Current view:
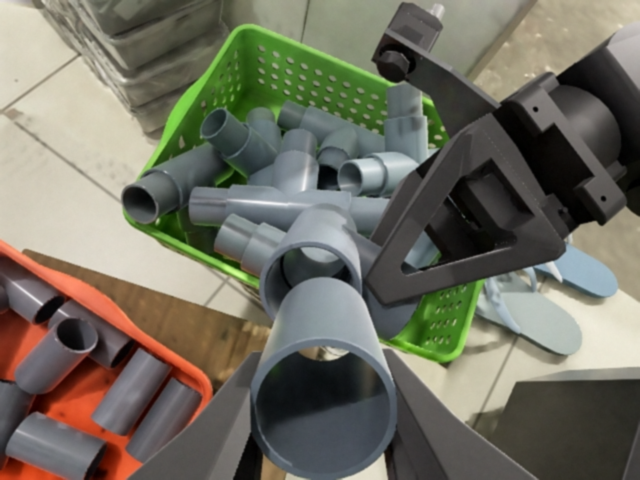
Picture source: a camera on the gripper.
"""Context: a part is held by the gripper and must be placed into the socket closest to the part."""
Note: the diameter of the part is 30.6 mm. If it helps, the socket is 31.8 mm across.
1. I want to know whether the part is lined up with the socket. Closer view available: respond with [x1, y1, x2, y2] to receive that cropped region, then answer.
[180, 160, 500, 480]
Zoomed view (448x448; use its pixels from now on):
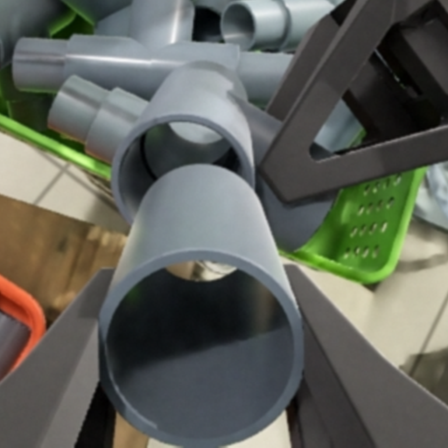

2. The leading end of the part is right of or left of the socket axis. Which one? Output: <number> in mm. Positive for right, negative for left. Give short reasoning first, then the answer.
Leading end at [200, 226], socket at [181, 182]
Gap along the axis ≈ 14.3 mm
Pushed straight in, it lands at [203, 204]
Its miss has a component of 25.7 px right
Scale that way ≈ 3.83 px/mm
Offset = 25.7 / 3.83 = 6.7 mm
So: +6.7

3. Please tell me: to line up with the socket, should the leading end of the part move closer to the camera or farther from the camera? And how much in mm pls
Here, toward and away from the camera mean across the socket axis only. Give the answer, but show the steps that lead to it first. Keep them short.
Leading end at [200, 226], socket at [181, 182]
Gap along the axis ≈ 14.3 mm
Pushed straight in, it lands at [203, 204]
Its miss has a component of 16.4 px farther from the camera
Scale that way ≈ 3.6 px/mm
Offset = 16.4 / 3.6 = 4.6 mm
So: 4.6 mm closer

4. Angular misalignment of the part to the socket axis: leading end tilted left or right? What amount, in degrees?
2 degrees left

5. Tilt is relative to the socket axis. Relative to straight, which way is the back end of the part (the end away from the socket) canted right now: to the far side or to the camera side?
Camera side

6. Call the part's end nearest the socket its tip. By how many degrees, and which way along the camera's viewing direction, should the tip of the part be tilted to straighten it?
7° toward the camera
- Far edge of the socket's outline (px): [170, 240]
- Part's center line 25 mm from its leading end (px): [200, 267]
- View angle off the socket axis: 21 degrees
